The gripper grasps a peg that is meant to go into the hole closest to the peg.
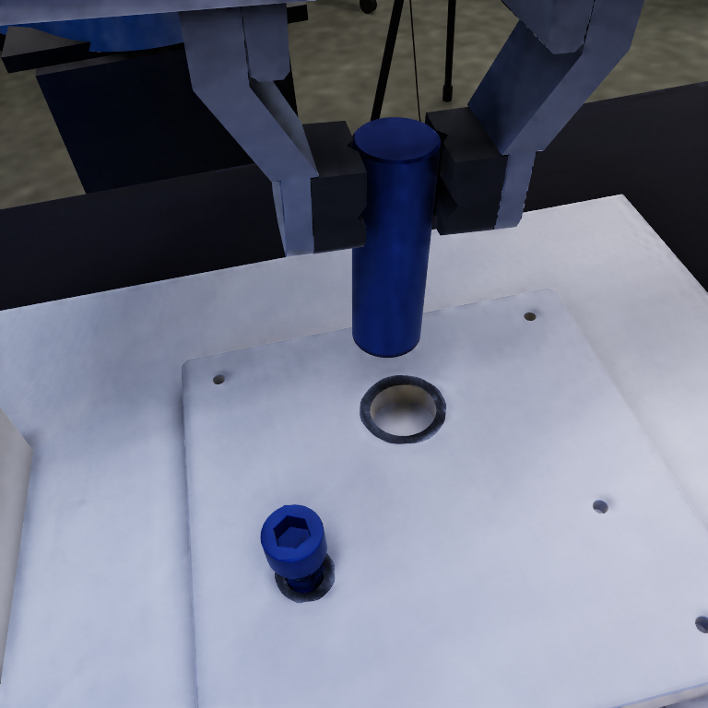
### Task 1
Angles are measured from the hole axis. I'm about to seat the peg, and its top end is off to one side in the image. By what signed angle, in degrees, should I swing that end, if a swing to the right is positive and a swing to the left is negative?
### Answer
-4°

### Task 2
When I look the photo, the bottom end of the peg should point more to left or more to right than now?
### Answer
right

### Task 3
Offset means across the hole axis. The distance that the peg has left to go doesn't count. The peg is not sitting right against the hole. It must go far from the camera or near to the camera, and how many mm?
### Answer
Near to the camera, by 0.7 mm.

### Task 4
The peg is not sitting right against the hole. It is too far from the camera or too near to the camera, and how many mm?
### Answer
Too far from the camera, by 0.7 mm.

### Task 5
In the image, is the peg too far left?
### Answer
Yes

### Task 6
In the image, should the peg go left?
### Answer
No

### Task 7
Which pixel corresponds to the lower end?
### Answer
[386, 334]

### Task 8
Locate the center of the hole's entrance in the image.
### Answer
[403, 408]

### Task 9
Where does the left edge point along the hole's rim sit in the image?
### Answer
[369, 409]

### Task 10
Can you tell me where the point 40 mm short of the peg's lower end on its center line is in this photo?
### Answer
[393, 183]

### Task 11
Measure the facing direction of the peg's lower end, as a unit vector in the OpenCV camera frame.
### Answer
[0.00, 0.68, 0.74]

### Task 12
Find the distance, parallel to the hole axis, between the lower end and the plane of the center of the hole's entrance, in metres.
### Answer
0.0273 m

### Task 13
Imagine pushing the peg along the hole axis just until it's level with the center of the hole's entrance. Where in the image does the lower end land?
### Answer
[389, 407]
